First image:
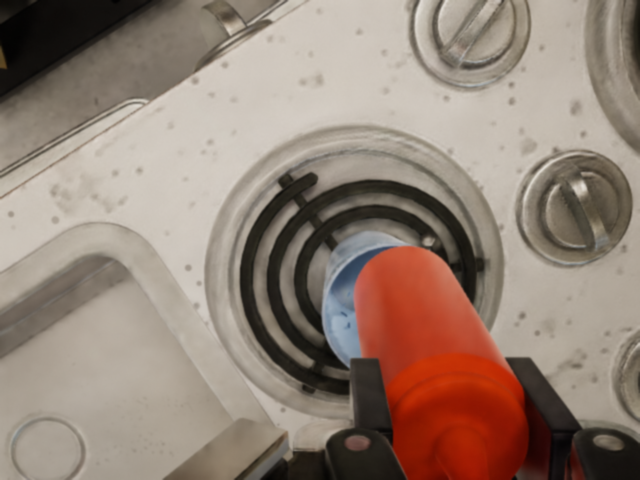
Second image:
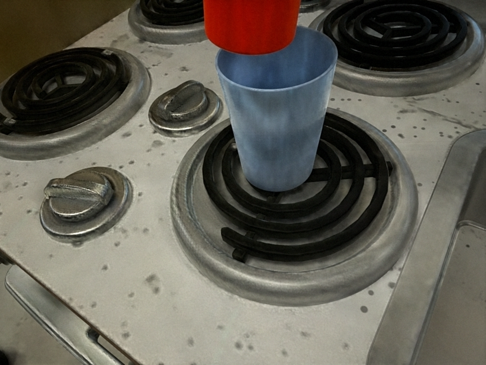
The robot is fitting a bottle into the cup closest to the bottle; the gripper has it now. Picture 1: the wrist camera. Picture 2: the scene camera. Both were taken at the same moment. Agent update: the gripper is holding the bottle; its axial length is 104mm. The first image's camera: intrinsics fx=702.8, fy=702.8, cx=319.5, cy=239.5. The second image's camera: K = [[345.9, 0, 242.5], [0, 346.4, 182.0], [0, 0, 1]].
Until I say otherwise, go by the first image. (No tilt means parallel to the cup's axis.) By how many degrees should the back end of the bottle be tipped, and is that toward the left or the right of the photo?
3.3°, toward the right.
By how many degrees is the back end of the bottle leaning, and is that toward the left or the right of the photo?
3.3°, toward the left.
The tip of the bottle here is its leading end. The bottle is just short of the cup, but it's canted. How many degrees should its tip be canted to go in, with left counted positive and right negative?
+3.3°
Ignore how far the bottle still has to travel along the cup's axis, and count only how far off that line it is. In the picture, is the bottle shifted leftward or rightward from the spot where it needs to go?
It's shifted rightward.
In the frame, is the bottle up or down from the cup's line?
It's up from the line in the frame.
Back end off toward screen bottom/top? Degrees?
Toward screen bottom, 8.3°
